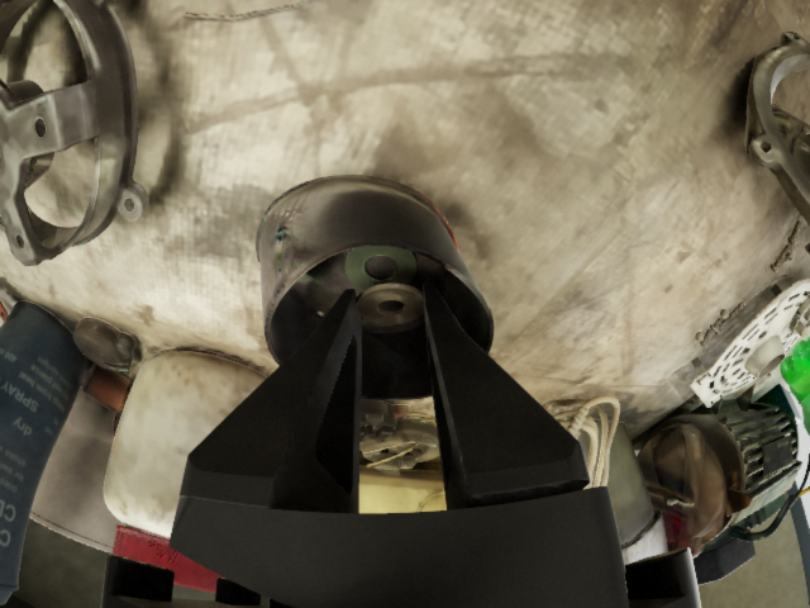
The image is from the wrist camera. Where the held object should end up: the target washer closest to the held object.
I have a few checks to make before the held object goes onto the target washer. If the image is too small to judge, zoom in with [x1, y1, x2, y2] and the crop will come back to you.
[350, 220, 490, 360]
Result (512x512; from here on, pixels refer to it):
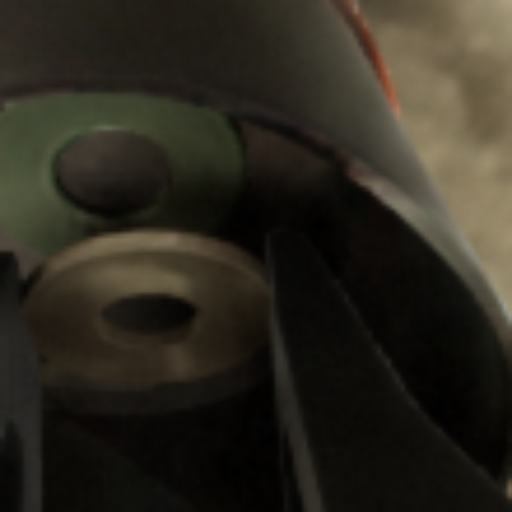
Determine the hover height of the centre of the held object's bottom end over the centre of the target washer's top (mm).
15 mm
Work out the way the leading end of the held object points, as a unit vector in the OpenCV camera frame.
[-0.04, -0.85, 0.53]
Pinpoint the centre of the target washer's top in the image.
[114, 175]
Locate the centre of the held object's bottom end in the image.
[148, 303]
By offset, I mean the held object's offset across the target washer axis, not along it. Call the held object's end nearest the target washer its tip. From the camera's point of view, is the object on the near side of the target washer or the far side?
The far side.
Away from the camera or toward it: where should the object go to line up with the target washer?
Toward it
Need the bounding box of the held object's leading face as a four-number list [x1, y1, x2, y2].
[18, 228, 277, 368]
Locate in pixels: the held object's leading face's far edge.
[147, 368]
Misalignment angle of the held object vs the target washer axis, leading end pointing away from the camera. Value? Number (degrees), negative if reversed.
-11
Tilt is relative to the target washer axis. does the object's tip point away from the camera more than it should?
no
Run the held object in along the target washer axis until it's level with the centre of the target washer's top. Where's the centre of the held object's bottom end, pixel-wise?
[147, 194]
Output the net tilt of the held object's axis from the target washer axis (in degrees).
11 degrees
